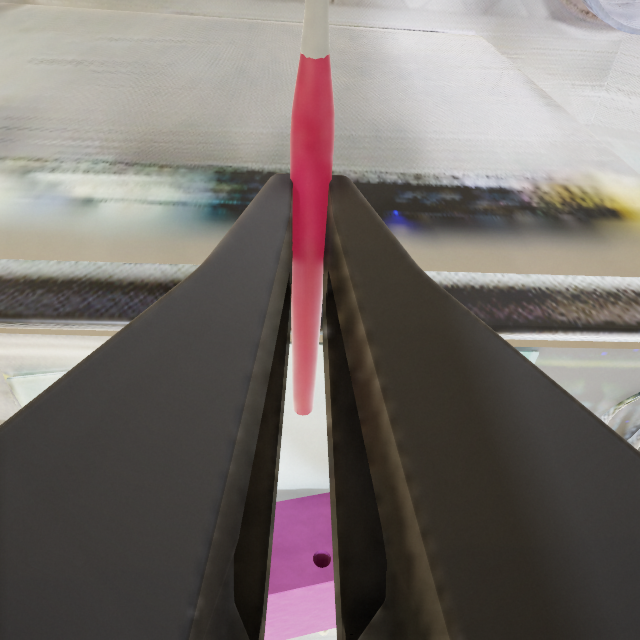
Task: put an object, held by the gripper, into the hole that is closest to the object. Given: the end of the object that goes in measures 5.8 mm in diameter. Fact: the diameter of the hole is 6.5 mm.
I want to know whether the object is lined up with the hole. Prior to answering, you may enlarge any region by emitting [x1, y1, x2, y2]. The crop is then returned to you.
[180, 320, 480, 620]
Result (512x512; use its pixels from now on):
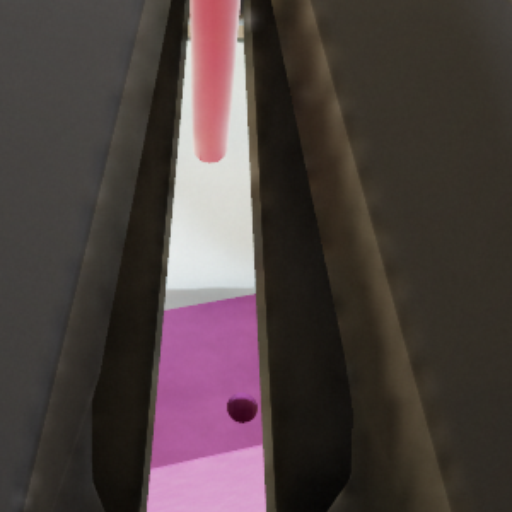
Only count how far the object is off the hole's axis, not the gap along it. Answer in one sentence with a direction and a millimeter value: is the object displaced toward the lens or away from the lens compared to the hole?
It is displaced 1 mm away from the lens.
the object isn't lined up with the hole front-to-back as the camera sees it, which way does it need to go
forward, toward the camera
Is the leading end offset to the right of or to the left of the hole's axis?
Left
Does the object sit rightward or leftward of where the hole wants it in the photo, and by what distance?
Leftward, 10 mm
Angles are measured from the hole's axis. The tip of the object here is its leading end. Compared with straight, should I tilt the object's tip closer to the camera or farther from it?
Closer to the camera.
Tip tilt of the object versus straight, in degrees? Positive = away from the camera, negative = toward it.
+17°
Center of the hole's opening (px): x=242, y=407
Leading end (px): x=210, y=149
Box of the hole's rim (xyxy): [226, 392, 257, 423]
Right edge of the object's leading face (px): x=227, y=151
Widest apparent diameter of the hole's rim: 31 px
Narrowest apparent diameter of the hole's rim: 30 px
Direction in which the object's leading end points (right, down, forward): [-0.04, 0.56, 0.83]
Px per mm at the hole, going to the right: 4.9
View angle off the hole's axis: 27°
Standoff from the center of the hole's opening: 7.6 cm
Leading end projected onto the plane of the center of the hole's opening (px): x=195, y=396
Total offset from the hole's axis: 1.0 cm
